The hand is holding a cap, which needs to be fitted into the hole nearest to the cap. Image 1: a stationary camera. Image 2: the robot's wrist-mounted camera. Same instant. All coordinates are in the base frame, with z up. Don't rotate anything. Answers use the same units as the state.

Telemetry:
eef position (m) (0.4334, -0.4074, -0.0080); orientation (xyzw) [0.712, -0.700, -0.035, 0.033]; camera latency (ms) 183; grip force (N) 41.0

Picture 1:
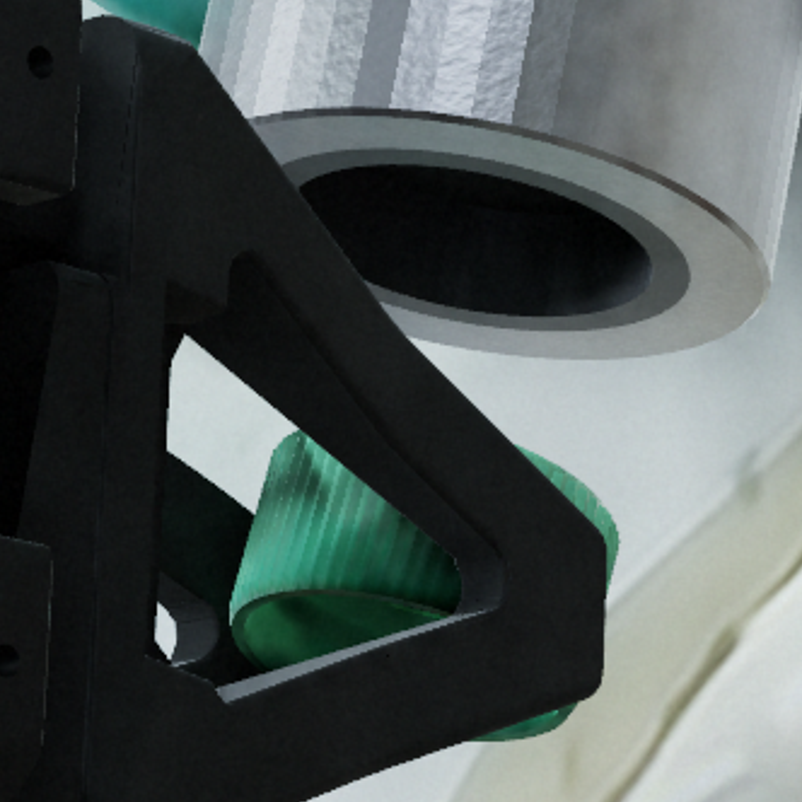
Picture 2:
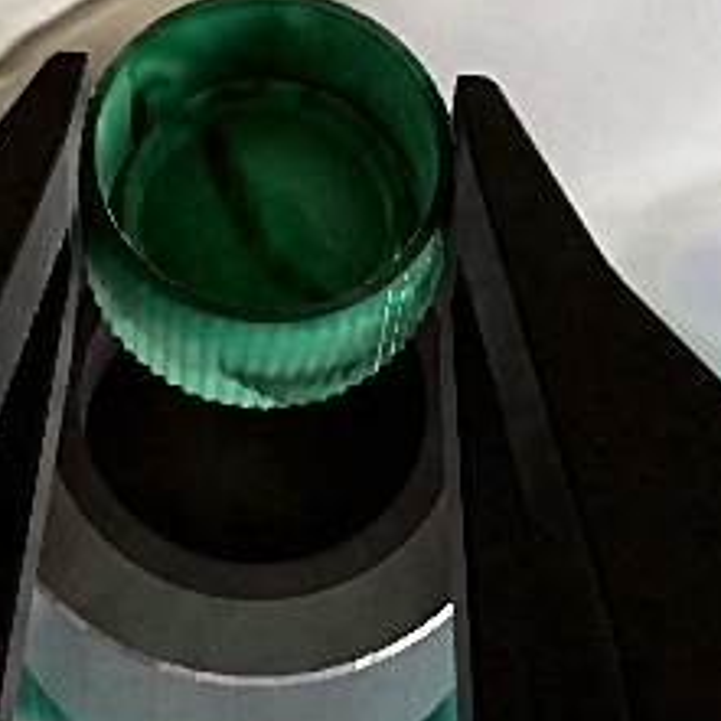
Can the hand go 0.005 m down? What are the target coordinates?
(0.4334, -0.4074, -0.0130)
